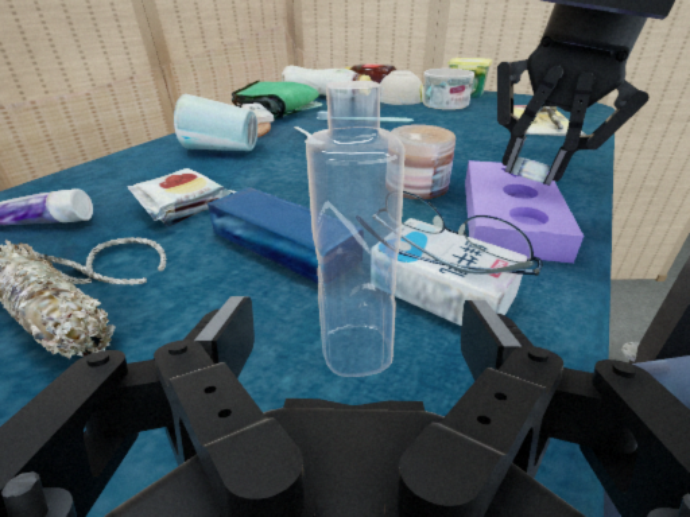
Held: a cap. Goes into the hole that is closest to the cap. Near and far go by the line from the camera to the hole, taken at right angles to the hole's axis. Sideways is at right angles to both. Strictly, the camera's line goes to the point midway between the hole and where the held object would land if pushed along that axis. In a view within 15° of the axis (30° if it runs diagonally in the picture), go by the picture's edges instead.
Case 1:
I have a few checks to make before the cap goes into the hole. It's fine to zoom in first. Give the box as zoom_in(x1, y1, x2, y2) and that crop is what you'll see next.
zoom_in(460, 110, 600, 250)
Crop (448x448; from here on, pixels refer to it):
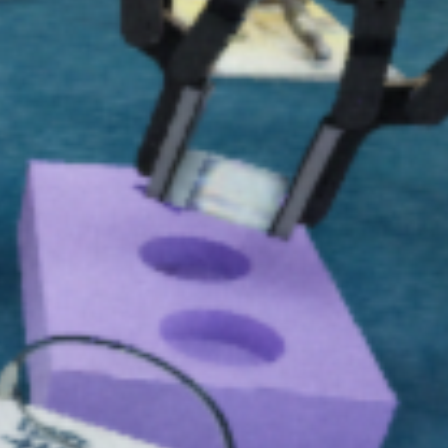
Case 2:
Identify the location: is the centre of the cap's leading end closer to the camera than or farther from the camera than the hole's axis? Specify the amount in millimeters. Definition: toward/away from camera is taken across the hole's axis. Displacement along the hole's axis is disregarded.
Can't tell exactly from this view: probably between 6 mm closer and 9 mm farther. A closer look or another angle would help.
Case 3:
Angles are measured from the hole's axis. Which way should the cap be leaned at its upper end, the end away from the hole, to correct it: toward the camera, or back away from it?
Toward the camera
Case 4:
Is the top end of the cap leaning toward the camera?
No
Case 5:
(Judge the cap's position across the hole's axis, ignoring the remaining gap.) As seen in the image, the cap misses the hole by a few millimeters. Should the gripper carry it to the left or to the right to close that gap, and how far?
To the left, 3 mm
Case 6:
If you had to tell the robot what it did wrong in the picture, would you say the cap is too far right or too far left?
I'd say it's too far right.
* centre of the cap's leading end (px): x=215, y=217
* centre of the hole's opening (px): x=194, y=258
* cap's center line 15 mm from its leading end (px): x=234, y=173
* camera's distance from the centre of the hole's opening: 47.5 cm
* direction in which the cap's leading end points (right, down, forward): [-0.28, 0.91, 0.31]
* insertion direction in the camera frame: [0.01, 0.83, 0.56]
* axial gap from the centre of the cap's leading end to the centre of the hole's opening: 14 mm
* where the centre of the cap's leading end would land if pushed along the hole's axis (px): x=204, y=257
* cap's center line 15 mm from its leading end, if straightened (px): x=226, y=174
